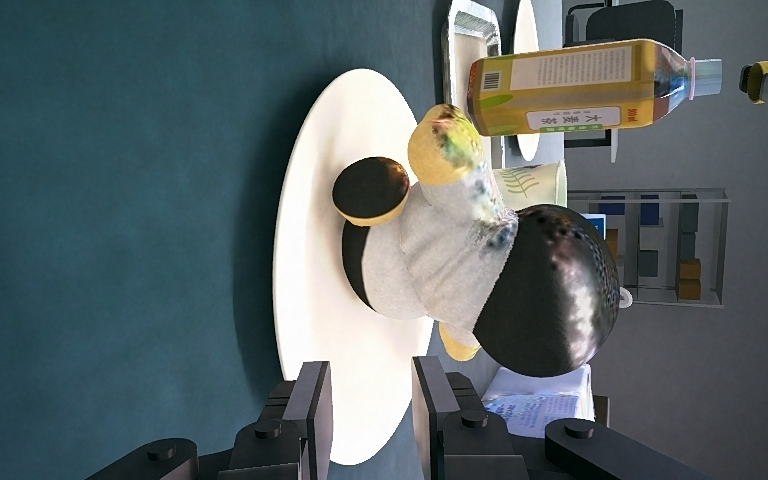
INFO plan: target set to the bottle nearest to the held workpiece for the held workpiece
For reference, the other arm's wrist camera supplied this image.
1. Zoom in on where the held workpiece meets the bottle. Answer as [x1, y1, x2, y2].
[668, 40, 768, 140]
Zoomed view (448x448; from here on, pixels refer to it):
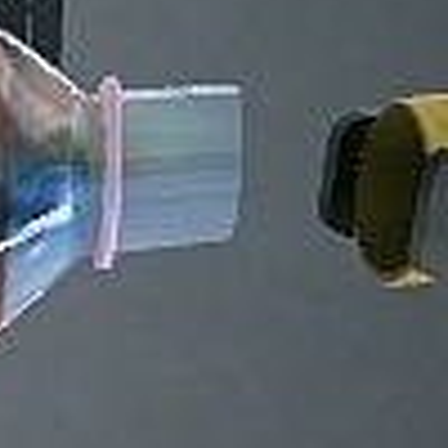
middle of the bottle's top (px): (232, 162)
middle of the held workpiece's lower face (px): (391, 193)
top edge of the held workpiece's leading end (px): (395, 99)
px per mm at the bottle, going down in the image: 5.7
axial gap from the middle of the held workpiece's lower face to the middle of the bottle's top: 25.1 mm
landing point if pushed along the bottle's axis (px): (229, 205)
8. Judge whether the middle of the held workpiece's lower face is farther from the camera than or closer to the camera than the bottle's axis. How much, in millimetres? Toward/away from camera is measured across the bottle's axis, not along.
Can't tell exactly from this view: somewhere between 21.0 mm closer and 6.0 mm farther. A closer look or another angle would help.
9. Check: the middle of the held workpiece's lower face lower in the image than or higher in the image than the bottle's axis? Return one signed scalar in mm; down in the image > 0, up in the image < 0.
7.6
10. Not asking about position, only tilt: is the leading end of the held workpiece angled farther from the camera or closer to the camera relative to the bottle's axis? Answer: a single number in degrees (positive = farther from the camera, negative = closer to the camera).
-12.6
